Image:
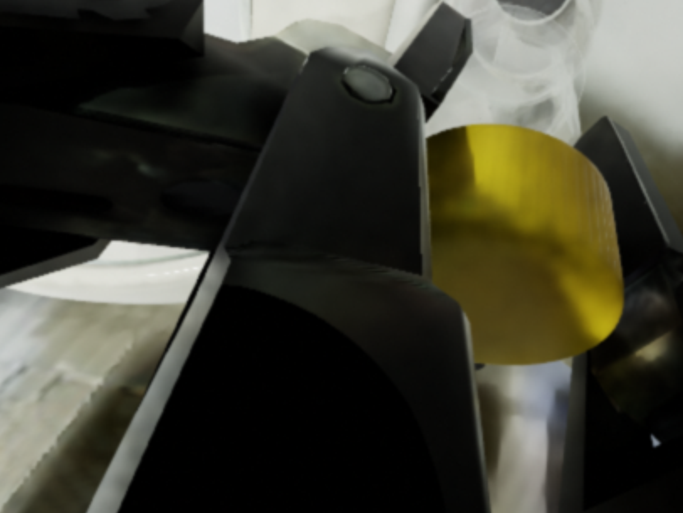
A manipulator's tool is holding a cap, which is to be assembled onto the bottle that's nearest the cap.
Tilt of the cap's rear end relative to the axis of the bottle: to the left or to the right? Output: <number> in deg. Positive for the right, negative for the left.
0.0
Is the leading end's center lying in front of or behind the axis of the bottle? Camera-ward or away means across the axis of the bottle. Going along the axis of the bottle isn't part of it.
Behind
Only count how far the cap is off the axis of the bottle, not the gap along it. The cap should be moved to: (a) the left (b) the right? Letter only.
a
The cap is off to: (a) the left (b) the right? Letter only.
b
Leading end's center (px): (498, 208)
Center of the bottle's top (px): (498, 132)
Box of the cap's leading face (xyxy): [390, 121, 610, 271]
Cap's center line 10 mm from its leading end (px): (491, 263)
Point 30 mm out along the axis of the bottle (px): (475, 285)
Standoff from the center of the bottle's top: 14.1 mm
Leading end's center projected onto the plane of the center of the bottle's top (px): (505, 150)
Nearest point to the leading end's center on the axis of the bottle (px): (489, 189)
